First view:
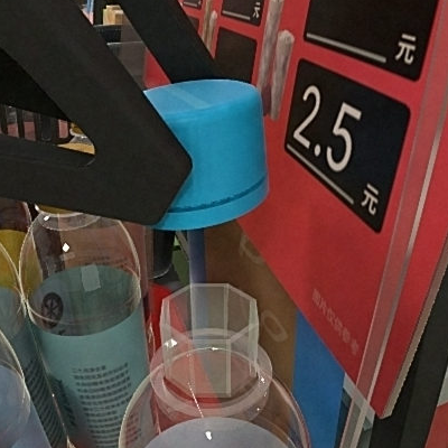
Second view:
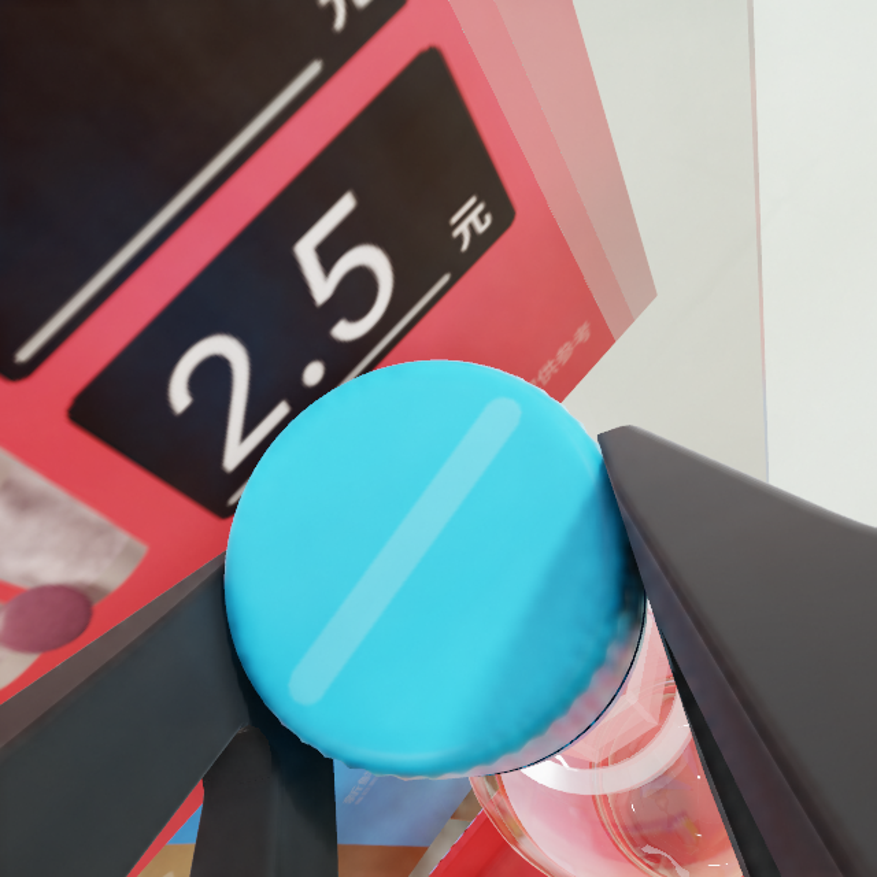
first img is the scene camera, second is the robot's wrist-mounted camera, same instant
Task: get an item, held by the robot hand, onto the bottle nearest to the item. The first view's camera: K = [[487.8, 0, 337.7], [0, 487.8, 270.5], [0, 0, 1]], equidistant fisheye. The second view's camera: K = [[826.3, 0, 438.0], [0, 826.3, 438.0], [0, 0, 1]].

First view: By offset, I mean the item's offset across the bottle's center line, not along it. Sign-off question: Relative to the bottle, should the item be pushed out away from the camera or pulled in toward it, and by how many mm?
In toward the camera, 1.4 mm

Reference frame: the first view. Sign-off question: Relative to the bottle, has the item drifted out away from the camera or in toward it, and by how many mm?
Out away from the camera, 1.4 mm

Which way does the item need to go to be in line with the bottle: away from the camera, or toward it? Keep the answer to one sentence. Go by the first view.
It needs to go toward the camera.

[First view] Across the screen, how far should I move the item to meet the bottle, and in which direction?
2.7 mm to the right

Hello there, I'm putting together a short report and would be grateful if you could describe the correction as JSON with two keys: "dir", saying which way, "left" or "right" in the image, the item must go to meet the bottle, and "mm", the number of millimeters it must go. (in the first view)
{"dir": "right", "mm": 2.7}

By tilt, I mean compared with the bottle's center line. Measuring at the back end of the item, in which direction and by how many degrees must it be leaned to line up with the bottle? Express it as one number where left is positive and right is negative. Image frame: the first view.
-8.7°

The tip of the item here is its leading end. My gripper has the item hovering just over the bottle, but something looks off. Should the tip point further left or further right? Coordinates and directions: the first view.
Further left.

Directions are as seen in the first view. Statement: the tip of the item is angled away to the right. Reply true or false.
true
